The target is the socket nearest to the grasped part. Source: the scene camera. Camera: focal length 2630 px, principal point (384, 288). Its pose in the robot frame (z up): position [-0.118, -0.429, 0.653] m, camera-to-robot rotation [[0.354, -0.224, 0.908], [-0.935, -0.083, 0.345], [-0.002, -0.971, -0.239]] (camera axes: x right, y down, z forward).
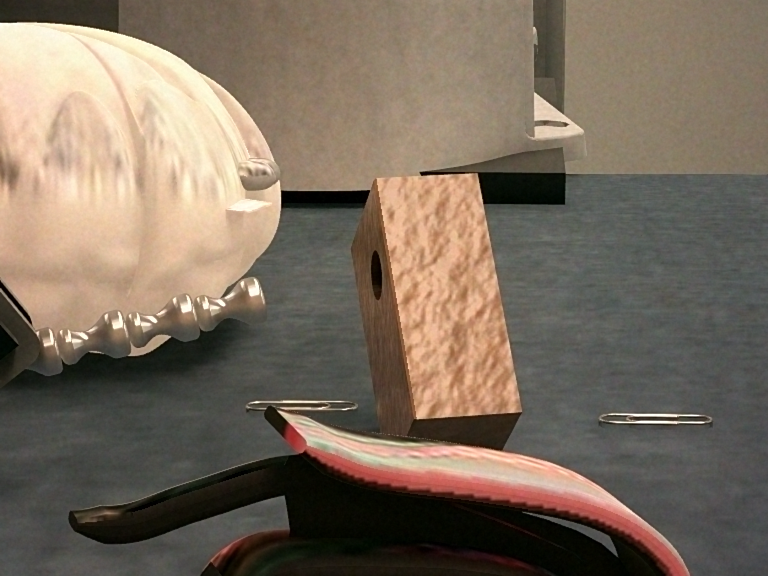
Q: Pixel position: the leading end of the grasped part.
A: (262, 298)
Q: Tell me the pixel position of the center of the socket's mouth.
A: (376, 275)
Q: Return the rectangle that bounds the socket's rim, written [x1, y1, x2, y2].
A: [371, 250, 382, 300]
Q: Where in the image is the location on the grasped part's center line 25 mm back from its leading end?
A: (156, 325)
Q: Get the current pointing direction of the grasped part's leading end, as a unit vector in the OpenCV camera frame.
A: [0.95, -0.24, 0.18]
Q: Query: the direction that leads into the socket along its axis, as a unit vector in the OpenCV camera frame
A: [0.97, -0.06, 0.22]
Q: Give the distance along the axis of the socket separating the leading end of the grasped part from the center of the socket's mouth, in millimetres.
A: 26.6 mm
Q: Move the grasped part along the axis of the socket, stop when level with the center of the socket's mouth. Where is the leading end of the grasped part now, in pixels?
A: (374, 292)
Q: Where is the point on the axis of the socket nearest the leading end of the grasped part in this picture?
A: (263, 281)
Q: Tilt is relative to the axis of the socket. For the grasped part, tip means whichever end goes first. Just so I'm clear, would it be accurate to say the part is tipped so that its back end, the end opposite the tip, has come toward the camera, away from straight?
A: No
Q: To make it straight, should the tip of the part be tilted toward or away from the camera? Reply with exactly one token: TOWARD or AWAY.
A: AWAY
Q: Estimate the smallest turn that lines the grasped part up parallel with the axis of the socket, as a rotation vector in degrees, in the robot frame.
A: [9, 6, -1]
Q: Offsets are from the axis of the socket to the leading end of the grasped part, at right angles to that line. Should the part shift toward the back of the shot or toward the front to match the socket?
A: Toward the front
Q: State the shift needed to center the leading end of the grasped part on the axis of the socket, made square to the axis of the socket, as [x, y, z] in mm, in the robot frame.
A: [-1.8, -1.2, 4.5]
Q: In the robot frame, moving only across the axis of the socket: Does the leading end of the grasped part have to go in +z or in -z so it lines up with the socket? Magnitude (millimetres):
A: +z, 4.5 mm
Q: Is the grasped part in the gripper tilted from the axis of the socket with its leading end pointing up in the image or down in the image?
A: Up
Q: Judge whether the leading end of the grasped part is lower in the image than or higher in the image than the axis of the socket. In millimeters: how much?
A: Lower, 3.9 mm
